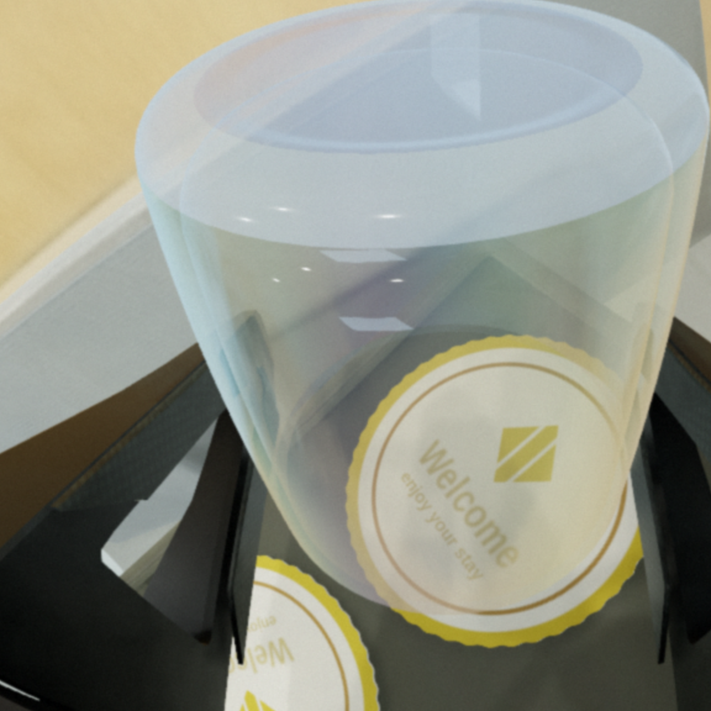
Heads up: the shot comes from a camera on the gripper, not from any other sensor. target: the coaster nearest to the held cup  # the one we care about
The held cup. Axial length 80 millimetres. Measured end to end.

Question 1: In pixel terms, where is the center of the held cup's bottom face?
(448, 447)

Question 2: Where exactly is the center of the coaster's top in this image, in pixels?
(491, 483)

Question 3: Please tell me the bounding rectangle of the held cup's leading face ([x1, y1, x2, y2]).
[277, 325, 624, 614]

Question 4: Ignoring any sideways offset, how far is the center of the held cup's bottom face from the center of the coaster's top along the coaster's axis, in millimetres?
24.7 mm

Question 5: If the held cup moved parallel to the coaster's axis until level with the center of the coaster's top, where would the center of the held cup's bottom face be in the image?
(487, 471)

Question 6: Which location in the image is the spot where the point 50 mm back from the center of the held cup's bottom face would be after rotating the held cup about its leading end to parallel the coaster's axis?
(307, 351)

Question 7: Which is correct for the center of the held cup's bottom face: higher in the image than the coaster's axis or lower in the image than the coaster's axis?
Higher

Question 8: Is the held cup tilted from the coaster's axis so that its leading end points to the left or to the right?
Left

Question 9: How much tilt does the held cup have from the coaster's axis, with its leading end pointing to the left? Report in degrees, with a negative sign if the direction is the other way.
18

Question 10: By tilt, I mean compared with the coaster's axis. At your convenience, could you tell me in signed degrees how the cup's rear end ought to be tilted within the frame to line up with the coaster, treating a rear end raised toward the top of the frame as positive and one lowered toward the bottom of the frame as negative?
-17°

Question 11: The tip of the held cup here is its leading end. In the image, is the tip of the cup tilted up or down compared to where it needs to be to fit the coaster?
down
